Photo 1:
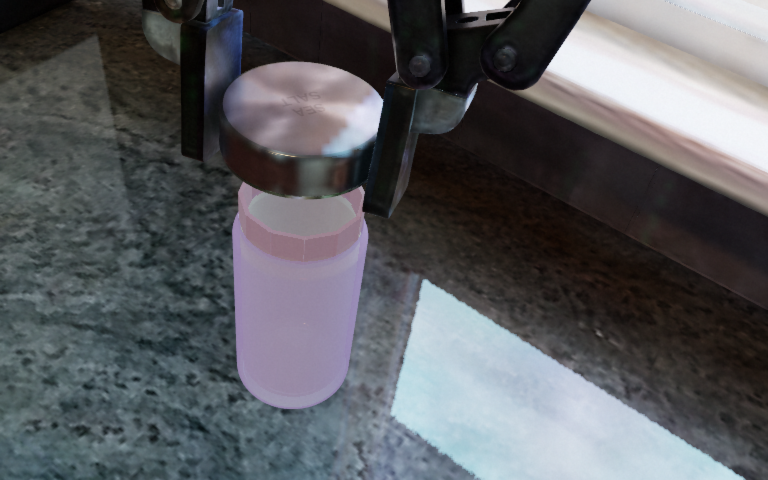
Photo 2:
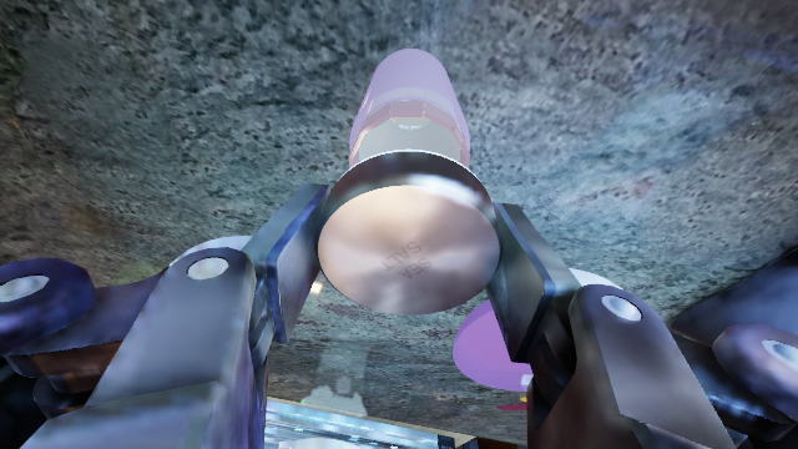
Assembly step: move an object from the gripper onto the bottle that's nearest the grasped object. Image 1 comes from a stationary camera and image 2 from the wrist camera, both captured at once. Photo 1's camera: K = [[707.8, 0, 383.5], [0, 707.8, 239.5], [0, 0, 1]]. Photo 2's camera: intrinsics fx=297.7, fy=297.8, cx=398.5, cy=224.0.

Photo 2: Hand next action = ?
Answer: Move the object 0.0046 m nearer to the camera. Then guide it straight on.
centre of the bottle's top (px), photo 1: (303, 194)
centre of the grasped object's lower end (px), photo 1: (302, 146)
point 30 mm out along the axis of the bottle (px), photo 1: (308, 112)
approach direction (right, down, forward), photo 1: [-0.12, 0.70, 0.70]
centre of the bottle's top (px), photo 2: (409, 171)
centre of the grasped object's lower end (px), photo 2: (408, 225)
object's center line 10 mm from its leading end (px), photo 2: (407, 250)
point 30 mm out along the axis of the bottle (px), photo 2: (408, 233)
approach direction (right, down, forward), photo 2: [0.03, -0.63, 0.78]
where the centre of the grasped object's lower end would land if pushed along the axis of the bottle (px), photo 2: (408, 184)
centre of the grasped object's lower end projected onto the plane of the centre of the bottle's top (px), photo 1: (299, 203)

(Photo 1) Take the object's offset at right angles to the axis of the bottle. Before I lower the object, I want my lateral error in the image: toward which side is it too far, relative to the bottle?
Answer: The left.

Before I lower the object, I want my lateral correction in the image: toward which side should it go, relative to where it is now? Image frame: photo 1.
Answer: The right.
